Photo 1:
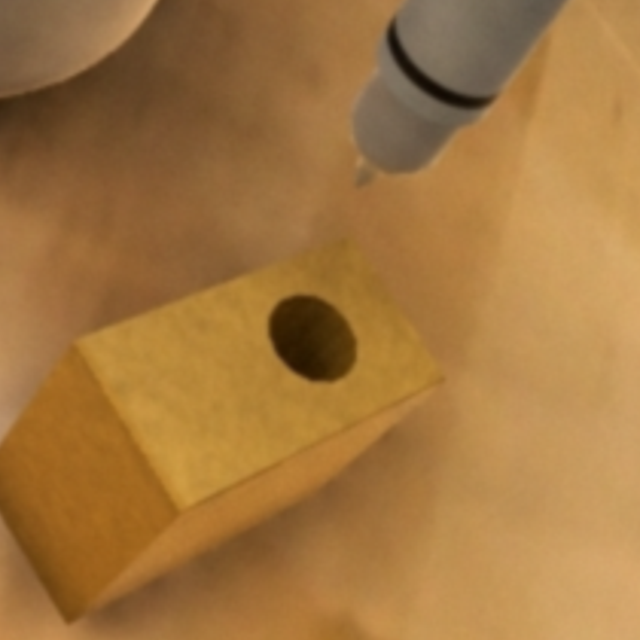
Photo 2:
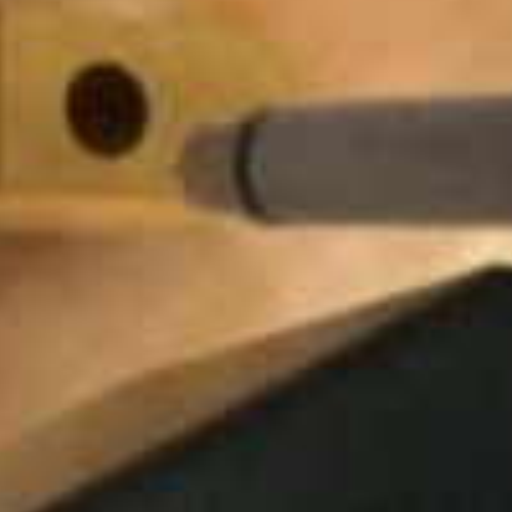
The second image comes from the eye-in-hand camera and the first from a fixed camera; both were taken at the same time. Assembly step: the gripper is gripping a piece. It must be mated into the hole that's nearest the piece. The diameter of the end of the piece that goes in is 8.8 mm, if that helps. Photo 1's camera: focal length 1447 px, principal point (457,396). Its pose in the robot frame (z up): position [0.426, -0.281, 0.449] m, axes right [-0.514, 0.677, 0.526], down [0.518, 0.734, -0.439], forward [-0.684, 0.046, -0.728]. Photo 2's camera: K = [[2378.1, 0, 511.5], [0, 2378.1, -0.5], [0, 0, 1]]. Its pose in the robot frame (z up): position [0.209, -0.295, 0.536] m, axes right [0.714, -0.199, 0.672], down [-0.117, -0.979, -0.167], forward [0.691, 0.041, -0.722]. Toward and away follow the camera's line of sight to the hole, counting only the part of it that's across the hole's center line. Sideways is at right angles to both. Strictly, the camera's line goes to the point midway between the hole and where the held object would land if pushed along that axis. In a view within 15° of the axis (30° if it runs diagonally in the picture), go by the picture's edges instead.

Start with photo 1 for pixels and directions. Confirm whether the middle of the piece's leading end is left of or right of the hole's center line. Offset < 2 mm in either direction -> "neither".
left

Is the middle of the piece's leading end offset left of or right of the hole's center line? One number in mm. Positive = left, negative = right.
6

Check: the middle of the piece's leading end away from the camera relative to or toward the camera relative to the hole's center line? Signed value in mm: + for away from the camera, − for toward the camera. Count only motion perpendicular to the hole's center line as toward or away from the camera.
5

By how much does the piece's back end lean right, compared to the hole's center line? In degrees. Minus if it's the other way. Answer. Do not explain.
-5

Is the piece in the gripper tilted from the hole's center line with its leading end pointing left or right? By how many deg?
5 degrees right

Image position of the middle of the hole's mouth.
(313,338)

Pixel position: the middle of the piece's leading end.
(358,184)

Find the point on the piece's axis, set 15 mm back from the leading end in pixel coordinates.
(434,73)

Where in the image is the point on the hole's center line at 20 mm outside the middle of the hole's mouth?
(421,227)

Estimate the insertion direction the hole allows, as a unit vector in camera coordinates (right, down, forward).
[-0.53, 0.44, 0.73]

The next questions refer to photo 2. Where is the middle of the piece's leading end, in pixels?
(168,172)

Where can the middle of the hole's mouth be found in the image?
(107,109)

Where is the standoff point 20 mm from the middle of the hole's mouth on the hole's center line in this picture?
(229,80)

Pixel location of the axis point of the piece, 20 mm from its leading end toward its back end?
(309,164)

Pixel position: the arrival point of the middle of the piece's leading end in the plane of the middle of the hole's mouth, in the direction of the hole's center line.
(84,188)

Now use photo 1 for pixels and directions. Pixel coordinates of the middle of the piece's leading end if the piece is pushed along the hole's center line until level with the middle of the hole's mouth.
(289,263)
